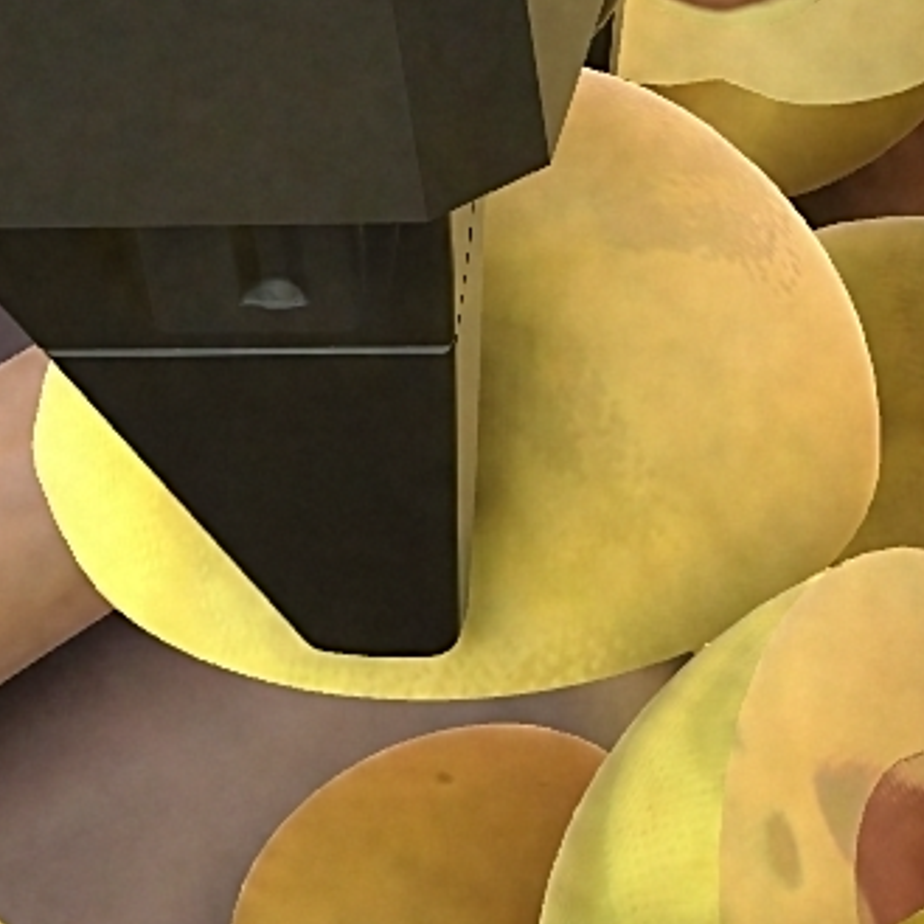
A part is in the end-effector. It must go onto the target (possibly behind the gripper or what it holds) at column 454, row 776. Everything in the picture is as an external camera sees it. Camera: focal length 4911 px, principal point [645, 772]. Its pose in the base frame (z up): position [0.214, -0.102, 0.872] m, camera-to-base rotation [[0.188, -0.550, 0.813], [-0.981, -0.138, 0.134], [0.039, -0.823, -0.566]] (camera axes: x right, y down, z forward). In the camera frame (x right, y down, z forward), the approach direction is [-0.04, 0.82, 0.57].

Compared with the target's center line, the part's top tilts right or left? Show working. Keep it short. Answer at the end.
Lower end at [465, 453]
20 mm back along its center line: [488, 233]
If it were straight, that would be at [470, 224]
The difference has a component of 19.0 px right
At about 13.37 px/mm, that's 19.0 / 13.37 = 1.4 mm
Its top leans asin(1.4 / 20) = 4° that way, so its lower end points left
So: right
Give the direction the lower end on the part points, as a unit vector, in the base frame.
[0.05, 0.08, -1.00]
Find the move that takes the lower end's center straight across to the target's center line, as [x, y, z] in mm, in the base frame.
[3.0, 0.9, 0.0]
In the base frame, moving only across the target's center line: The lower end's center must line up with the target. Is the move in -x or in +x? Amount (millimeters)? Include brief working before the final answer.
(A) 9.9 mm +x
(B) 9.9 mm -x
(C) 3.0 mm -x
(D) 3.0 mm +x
Move right ≈ -0.3 mm, along [0.21, -0.98, 0.00]
Move away from the camera ≈ 3.1 mm, along [0.98, 0.21, 0.00]
x: -0.3 × 0.21 + 3.1 × 0.98 = 3.0 mm
So: D
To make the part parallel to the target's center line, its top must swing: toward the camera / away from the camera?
away
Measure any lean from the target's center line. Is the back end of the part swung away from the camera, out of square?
No
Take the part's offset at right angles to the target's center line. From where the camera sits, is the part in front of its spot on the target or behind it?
in front
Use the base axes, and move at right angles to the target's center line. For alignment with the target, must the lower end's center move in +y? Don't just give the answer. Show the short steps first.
Move right ≈ -0.3 mm, along [0.21, -0.98, 0.00]
Move away from the camera ≈ 3.1 mm, along [0.98, 0.21, 0.00]
y: -0.3 × -0.98 + 3.1 × 0.21 = 0.9 mm
So: yes
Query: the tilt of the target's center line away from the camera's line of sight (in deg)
55 degrees
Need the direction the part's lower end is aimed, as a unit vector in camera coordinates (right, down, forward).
[-0.11, 0.78, 0.61]
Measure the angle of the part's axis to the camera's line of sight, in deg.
56 degrees
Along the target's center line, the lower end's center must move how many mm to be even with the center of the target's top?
32.4 mm
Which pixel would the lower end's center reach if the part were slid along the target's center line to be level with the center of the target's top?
[457, 797]
